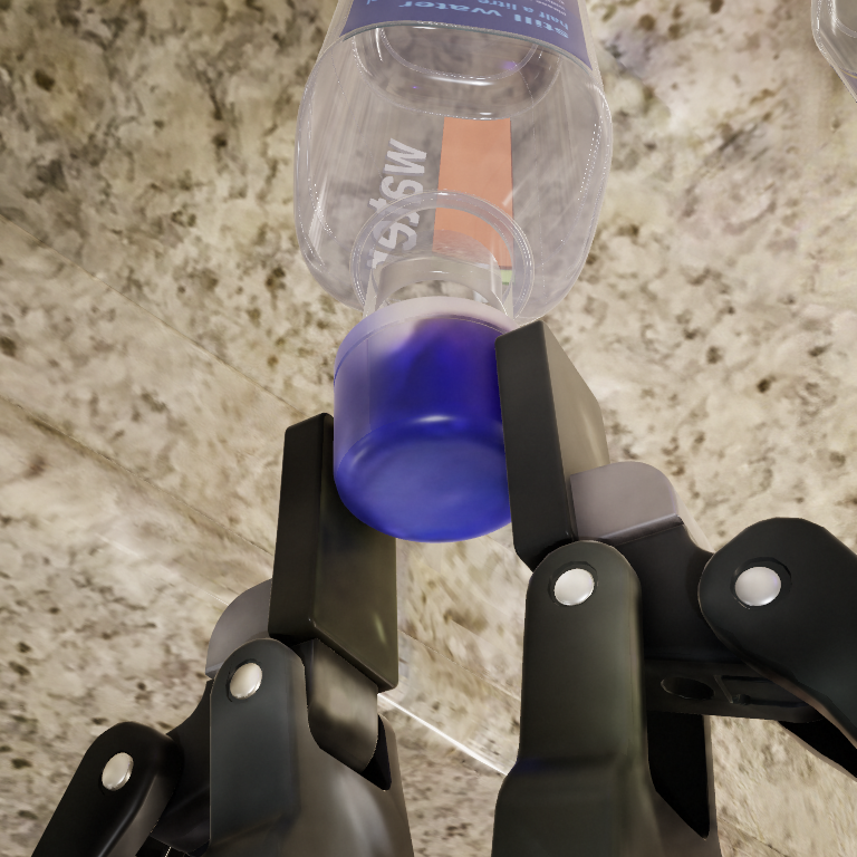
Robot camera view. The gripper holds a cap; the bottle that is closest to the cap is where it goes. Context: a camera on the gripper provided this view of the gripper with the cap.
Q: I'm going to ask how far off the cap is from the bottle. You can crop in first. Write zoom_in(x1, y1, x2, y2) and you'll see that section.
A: zoom_in(220, 220, 590, 590)
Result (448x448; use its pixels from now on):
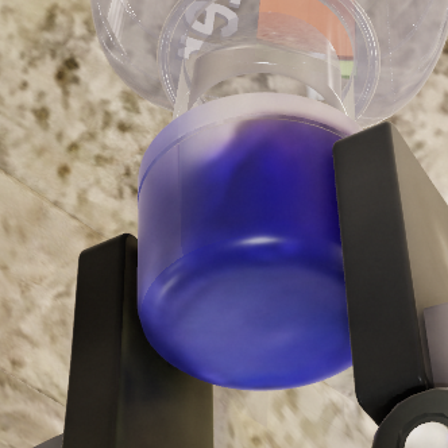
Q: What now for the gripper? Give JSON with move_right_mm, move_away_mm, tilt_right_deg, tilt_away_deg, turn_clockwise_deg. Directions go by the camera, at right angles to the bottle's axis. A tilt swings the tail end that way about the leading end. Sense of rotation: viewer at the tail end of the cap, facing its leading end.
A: {"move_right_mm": -0.1, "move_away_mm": 2.9, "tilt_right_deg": -6, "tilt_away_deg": -9, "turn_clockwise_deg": 0}
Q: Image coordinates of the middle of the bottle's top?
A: (262, 140)
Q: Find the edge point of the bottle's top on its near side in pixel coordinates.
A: (268, 60)
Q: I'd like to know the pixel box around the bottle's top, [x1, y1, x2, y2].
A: [172, 61, 353, 212]
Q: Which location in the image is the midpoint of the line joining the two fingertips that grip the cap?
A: (270, 231)
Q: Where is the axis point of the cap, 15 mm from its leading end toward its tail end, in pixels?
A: (265, 272)
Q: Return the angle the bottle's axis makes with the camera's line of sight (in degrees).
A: 35
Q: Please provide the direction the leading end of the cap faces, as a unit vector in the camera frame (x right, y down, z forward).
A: [-0.04, -0.76, 0.65]
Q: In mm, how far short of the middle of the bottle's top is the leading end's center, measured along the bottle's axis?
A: 13.0 mm
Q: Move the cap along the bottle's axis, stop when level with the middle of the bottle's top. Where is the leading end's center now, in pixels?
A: (264, 122)
